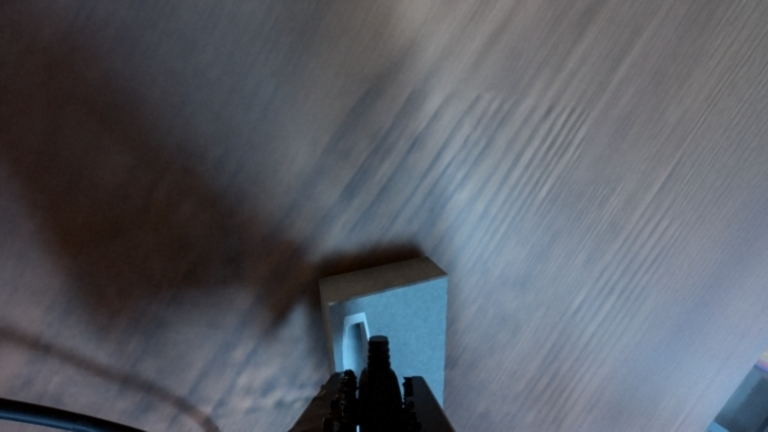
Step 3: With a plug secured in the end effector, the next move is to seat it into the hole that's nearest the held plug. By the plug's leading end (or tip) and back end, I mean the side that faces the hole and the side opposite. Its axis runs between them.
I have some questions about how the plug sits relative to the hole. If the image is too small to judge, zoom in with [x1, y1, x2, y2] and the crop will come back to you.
[270, 212, 490, 432]
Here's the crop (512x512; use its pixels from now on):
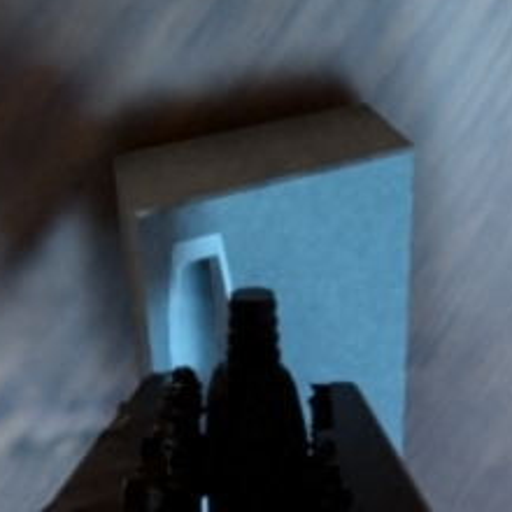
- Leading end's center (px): [233, 455]
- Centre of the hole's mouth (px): [207, 383]
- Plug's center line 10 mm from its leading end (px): [261, 500]
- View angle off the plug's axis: 32 degrees
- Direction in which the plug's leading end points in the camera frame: [-0.34, 0.05, 0.94]
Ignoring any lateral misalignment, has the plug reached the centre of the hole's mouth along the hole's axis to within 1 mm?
No
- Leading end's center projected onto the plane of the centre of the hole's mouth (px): [191, 349]
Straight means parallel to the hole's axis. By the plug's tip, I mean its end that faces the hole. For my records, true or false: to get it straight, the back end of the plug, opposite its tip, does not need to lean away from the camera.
False
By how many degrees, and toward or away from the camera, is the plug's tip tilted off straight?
20 degrees, away from the camera.
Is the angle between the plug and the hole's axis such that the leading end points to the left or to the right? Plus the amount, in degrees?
Left, 6 degrees
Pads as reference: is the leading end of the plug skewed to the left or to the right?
Left
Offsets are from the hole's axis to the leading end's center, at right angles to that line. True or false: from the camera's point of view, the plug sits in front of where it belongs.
True
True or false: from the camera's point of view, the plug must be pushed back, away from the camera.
True
